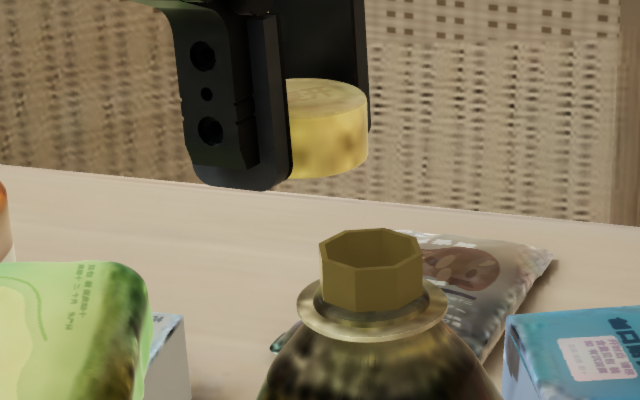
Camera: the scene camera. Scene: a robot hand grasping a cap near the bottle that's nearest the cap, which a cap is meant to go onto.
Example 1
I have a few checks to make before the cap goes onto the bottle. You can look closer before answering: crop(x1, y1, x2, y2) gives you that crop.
crop(160, 20, 490, 350)
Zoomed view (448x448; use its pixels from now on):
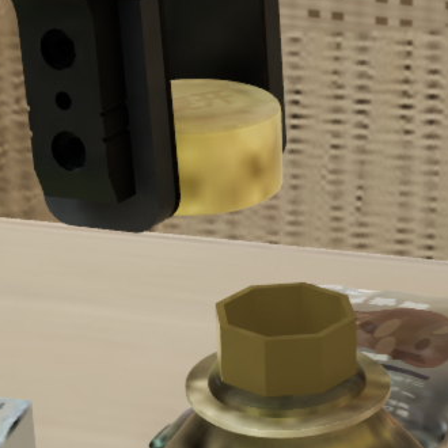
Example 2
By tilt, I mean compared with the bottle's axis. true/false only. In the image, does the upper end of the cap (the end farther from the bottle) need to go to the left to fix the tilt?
true
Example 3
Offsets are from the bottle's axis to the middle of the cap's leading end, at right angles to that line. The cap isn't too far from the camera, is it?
Yes, it is.
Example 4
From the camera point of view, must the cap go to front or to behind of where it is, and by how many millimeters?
To front, 1.0 mm
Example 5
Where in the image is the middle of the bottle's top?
(284,310)
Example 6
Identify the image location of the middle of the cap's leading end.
(193,185)
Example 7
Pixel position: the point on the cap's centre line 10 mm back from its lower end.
(192,128)
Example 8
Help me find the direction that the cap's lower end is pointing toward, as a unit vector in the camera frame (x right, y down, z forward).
[0.00, 0.93, 0.37]
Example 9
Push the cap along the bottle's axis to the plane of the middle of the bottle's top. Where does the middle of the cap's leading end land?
(197,310)
